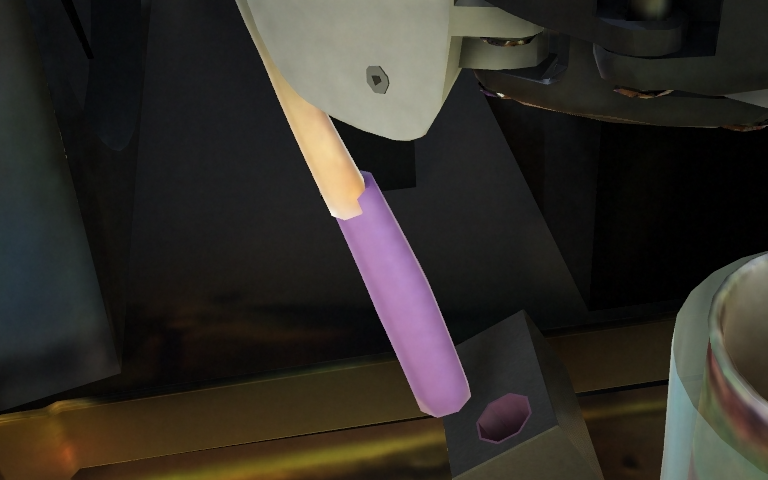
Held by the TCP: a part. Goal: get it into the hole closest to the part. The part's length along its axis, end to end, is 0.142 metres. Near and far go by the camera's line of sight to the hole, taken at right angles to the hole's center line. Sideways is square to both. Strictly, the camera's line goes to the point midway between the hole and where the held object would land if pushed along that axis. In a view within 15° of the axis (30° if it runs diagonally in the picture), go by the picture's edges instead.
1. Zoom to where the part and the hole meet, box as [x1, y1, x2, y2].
[260, 150, 590, 480]
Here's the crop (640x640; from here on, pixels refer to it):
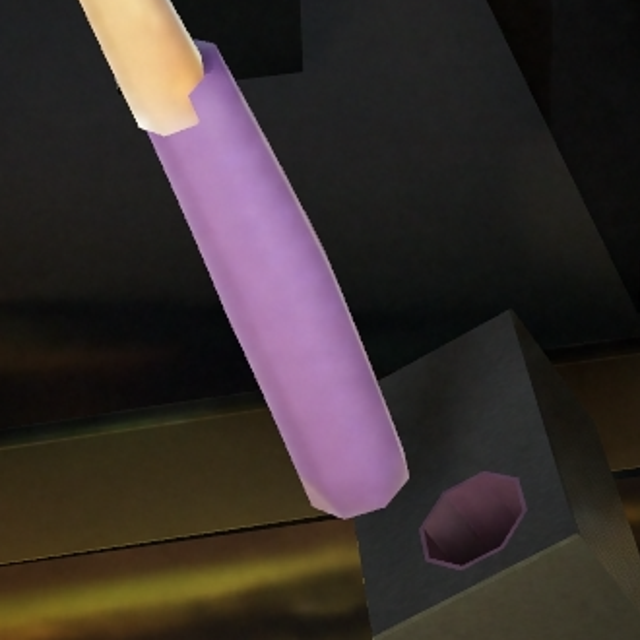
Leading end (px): (358,478)
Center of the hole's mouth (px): (472,519)
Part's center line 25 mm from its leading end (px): (296,326)
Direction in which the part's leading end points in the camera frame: [0.31, 0.76, 0.57]
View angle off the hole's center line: 50.4°
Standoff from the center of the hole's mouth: 12 mm
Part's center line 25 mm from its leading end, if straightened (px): (243,339)
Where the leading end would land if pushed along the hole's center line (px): (409,540)
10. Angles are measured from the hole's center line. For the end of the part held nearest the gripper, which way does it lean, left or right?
right
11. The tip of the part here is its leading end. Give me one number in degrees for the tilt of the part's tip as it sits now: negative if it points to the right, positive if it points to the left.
+13.0°
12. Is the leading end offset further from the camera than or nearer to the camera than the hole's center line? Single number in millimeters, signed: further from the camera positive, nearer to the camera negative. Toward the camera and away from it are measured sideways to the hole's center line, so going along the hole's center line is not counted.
+5
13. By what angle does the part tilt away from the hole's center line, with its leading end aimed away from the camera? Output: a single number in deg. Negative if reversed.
+8.5
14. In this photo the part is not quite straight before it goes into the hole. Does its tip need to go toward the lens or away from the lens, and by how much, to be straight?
Toward the lens, 8.5°
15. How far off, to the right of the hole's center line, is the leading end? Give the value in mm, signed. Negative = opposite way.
-7
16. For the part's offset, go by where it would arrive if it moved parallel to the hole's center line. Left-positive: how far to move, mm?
-7 mm
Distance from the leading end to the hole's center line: 9 mm
